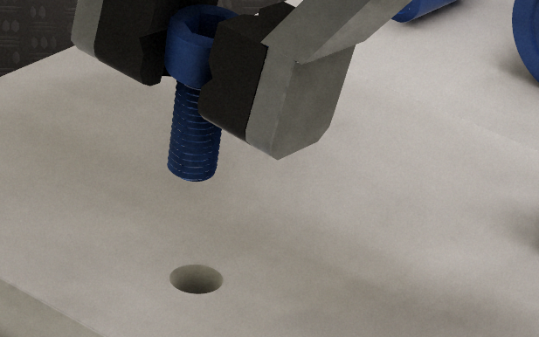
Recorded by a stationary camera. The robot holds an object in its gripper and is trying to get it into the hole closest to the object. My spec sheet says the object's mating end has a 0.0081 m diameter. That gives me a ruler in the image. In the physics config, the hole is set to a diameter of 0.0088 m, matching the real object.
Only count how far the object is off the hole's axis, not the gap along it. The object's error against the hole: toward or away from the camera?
Away
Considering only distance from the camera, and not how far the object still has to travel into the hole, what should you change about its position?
Move it closer to the camera
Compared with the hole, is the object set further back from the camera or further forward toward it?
Further back
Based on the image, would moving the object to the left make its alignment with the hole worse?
Yes
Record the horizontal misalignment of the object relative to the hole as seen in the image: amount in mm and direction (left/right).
1.9 mm left
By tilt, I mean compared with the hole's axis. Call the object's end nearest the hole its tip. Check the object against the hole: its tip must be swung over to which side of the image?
Right
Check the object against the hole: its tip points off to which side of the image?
Left
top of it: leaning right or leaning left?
right
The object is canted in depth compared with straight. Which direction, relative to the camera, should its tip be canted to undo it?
Toward the camera
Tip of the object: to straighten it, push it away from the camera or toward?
Toward
